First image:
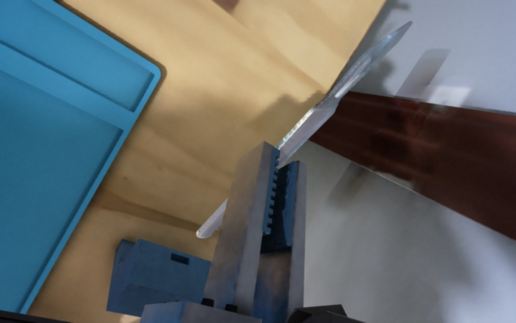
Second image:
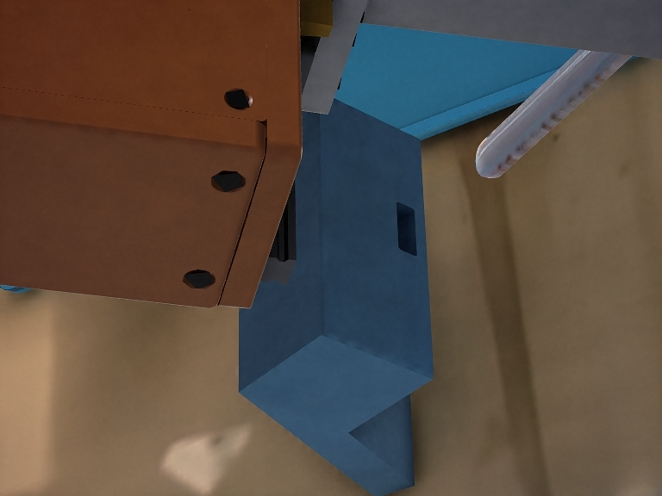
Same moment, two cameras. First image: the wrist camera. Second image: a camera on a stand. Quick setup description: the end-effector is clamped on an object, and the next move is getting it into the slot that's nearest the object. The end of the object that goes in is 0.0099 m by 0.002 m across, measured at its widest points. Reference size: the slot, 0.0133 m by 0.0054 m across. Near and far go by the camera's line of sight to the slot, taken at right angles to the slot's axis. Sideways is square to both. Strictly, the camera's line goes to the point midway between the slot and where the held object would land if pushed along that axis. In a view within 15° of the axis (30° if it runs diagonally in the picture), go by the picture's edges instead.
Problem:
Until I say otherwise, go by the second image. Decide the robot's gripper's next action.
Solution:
Tilt the object's back end 6 degrees down in the image, pivoting on its leading end. Turn it 8 degrees clockwise, as seen from its back end. Shift the object 1.5 mm down in the image. Then guide it straight in.
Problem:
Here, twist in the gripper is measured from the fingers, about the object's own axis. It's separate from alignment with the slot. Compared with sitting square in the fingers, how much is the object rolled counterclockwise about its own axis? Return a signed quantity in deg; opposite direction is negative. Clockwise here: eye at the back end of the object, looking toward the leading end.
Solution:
+10
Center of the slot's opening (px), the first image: (180, 259)
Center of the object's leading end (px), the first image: (200, 237)
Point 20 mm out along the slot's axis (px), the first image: (196, 241)
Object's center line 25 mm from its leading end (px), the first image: (221, 214)
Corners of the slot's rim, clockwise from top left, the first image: (171, 252), (189, 258), (188, 265), (170, 259)
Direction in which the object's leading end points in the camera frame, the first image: [-0.60, 0.64, 0.48]
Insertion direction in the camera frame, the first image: [-0.62, 0.68, 0.39]
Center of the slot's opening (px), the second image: (406, 228)
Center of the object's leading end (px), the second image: (478, 168)
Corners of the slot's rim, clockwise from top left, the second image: (396, 201), (414, 209), (417, 256), (398, 248)
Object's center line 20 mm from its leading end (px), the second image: (534, 117)
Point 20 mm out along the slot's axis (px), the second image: (464, 187)
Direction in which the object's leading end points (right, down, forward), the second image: [-0.54, 0.52, 0.66]
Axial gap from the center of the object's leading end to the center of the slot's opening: 26.1 mm
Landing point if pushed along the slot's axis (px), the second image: (402, 223)
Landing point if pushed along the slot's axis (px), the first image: (178, 260)
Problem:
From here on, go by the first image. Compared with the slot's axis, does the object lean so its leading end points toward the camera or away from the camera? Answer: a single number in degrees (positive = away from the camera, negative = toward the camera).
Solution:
+6
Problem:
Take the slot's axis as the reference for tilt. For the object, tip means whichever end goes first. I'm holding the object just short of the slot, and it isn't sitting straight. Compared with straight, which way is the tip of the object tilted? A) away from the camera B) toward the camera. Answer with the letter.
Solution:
A
